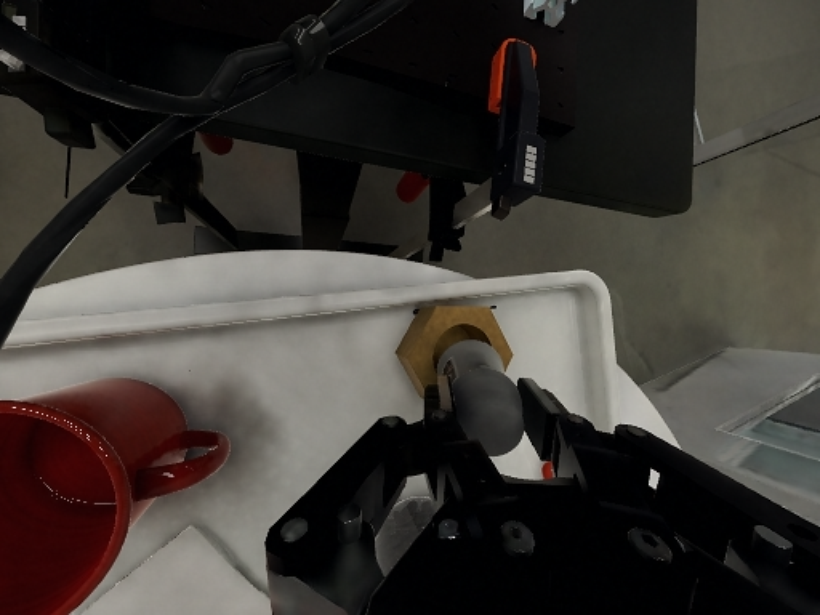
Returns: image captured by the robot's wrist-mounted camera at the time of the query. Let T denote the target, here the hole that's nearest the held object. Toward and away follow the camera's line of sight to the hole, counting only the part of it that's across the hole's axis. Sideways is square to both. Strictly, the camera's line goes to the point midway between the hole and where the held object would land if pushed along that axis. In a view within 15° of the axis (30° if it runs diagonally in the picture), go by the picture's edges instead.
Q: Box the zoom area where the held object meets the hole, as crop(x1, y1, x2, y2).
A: crop(410, 290, 640, 520)
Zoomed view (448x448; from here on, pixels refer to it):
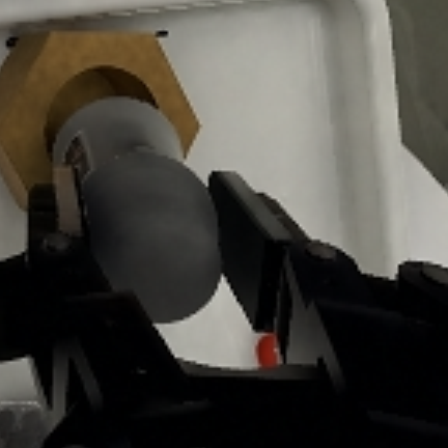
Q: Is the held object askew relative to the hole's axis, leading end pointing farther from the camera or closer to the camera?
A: farther
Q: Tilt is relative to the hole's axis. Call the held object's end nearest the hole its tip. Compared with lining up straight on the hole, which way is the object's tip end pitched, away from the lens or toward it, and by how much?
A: Away from the lens, 14°
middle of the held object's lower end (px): (116, 158)
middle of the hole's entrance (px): (104, 130)
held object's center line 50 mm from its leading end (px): (145, 230)
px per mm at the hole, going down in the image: 2.8
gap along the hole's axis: 10 mm
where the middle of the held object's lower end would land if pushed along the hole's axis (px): (103, 153)
